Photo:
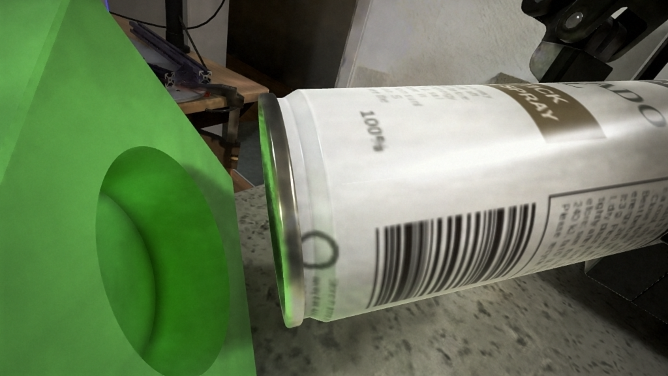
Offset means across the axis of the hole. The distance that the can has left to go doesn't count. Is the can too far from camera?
No
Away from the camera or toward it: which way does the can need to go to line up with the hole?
away
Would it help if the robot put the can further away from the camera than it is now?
Yes
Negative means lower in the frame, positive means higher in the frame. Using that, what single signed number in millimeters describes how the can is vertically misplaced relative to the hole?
+4.1 mm
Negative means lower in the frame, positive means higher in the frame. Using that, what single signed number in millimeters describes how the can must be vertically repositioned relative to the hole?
-4.1 mm
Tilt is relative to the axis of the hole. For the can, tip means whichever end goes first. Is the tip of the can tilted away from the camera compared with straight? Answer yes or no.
no
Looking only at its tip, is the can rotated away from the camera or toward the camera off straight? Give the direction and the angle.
Toward the camera, 12°
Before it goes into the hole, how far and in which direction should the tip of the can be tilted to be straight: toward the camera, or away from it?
12° away from the camera
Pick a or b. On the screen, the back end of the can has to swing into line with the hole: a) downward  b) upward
b
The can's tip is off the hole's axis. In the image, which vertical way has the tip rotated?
Up
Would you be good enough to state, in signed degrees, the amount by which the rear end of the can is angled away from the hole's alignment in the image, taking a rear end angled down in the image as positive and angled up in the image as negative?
+9°
